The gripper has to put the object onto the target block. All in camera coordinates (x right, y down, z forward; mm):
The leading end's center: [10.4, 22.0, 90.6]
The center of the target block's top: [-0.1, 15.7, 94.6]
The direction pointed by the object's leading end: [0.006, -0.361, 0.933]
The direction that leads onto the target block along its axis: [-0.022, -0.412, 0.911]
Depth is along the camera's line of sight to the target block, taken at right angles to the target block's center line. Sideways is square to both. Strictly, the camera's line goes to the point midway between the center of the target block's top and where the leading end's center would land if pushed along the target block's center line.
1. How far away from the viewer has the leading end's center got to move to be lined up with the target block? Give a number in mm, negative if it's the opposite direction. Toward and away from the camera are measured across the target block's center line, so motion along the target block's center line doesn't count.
-5.3
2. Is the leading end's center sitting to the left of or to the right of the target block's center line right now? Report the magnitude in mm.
9.8 mm right
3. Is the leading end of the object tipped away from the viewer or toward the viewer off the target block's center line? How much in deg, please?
3.4 degrees away
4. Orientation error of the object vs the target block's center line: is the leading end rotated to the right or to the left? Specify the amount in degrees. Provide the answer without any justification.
1.2 degrees right
